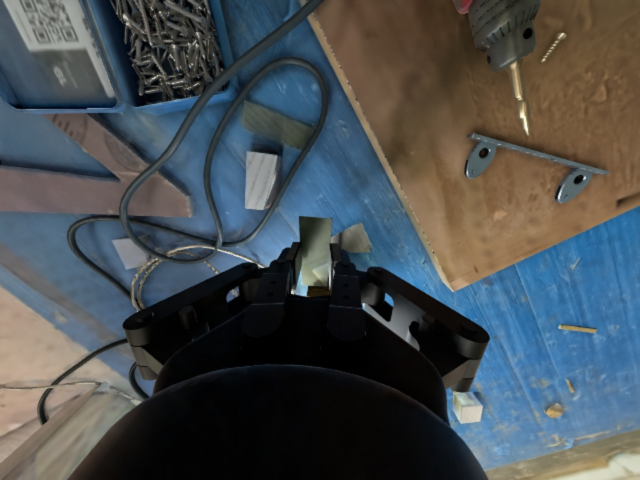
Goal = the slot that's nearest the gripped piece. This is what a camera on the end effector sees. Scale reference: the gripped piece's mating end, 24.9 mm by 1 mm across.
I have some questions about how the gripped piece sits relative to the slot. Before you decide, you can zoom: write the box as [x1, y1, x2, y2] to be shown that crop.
[270, 200, 380, 310]
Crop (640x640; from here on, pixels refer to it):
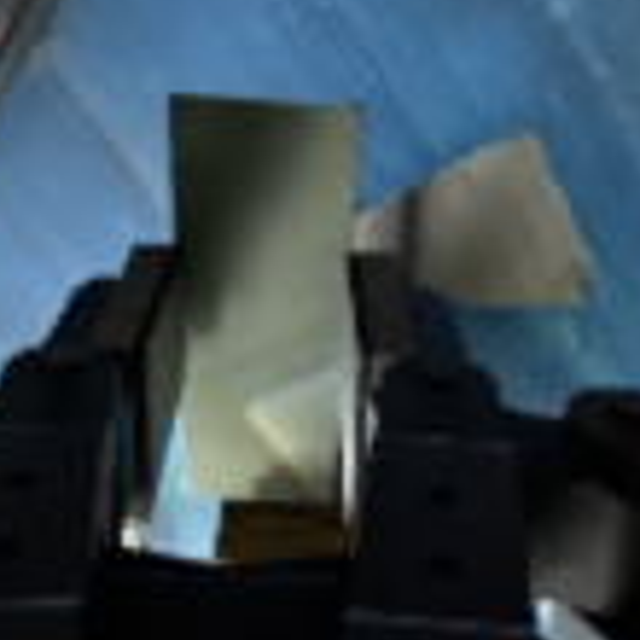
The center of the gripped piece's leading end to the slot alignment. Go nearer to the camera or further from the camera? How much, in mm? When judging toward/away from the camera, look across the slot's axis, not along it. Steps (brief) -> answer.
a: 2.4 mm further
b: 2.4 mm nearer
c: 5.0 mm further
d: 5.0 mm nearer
Leading end at (257,500), slot at (328,523)
Gap along the axis ≈ 2.3 mm
Pushed straight in, it lands at (257,512)
Its miss has a component of 8.7 px further from the camera
Scale that way ≈ 3.56 px/mm
Offset = 8.7 / 3.56 = 2.4 mm
Answer: b
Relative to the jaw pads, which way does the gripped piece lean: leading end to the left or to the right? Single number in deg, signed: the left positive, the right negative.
0
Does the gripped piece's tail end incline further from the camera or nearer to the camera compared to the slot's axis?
nearer
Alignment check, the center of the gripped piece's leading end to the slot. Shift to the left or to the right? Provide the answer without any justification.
right
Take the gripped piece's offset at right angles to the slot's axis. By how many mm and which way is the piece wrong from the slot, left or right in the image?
11.4 mm left
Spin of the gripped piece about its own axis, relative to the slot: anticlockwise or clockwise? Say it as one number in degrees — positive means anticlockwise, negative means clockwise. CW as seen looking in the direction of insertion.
-1
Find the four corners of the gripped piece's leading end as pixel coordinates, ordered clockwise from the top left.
(185,493), (331,503), (331,507), (184,497)
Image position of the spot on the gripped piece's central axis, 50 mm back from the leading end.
(263,234)
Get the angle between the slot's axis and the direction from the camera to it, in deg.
56°
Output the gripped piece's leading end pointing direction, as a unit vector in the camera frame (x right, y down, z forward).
[-0.03, 0.85, 0.52]
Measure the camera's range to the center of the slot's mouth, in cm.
18.7 cm
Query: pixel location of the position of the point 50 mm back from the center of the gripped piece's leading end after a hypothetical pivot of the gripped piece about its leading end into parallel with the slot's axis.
(262,203)
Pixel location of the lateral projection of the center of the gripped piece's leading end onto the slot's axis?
(329,511)
